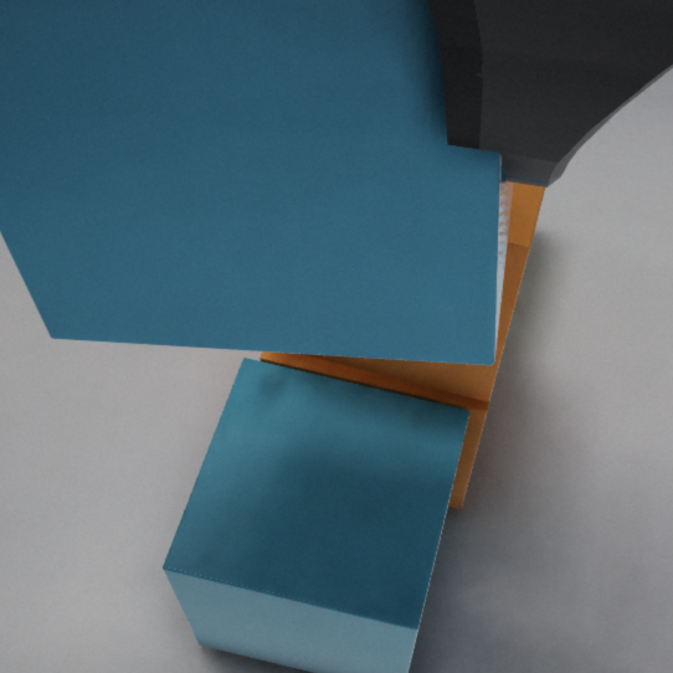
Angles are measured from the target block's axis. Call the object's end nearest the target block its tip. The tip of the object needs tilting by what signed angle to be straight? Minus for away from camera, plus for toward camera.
-12°

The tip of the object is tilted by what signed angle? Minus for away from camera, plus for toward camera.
+12°

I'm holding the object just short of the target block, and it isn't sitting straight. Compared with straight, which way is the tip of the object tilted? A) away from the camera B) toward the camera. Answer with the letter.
B

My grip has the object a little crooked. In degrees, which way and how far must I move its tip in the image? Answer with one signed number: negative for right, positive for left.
6°

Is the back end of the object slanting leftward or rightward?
It slants leftward.

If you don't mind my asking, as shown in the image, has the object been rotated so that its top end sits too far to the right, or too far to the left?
Its top end sits 6° too far to the left.

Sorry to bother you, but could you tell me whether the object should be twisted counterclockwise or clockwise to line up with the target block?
Clockwise

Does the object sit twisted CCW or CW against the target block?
It sits twisted 6° CCW.

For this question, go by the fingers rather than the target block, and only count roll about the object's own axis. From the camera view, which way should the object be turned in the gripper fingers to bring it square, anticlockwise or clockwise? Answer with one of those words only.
clockwise

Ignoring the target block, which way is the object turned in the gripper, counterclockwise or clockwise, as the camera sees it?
It's turned counterclockwise in the gripper.
